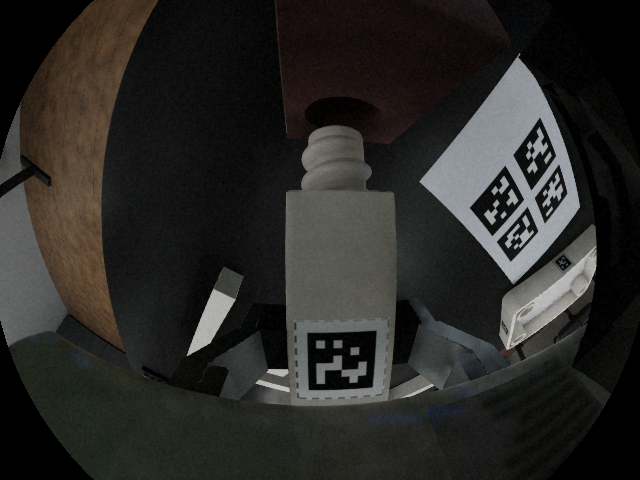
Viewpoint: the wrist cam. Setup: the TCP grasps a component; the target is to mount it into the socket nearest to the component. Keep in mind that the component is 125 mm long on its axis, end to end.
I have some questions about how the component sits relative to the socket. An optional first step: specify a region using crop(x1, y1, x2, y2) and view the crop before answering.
crop(160, 0, 540, 380)
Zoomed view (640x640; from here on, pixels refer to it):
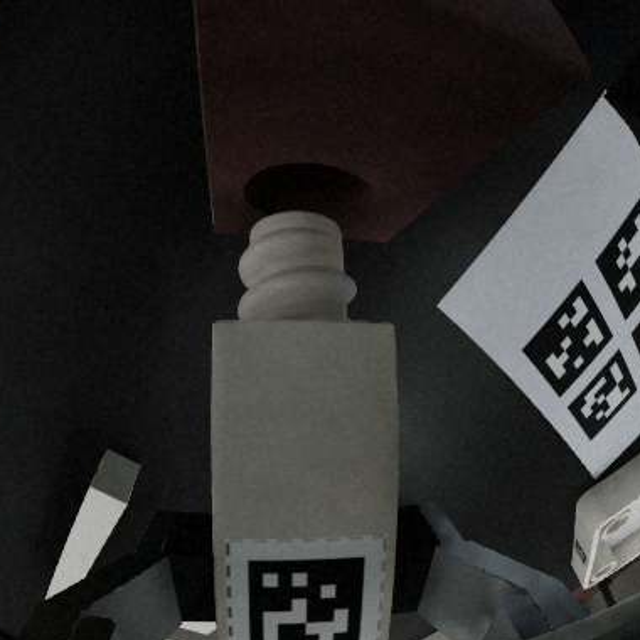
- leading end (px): (295, 233)
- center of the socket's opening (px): (309, 194)
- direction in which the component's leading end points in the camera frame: [-0.01, -1.00, 0.07]
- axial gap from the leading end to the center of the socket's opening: 4.0 mm
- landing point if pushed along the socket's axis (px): (295, 218)
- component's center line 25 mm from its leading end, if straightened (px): (297, 342)
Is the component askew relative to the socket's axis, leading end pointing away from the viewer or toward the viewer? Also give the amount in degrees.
7° away
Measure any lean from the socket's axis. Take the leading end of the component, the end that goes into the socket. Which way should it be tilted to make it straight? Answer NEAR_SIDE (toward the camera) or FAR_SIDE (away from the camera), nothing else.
NEAR_SIDE
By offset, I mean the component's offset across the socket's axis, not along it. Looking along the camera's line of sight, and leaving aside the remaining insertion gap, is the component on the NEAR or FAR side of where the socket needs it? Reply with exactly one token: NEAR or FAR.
FAR
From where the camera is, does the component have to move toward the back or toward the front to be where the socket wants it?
front
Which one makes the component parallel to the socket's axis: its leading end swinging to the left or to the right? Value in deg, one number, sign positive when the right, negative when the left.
1
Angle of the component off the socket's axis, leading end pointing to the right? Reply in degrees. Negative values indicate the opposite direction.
-1
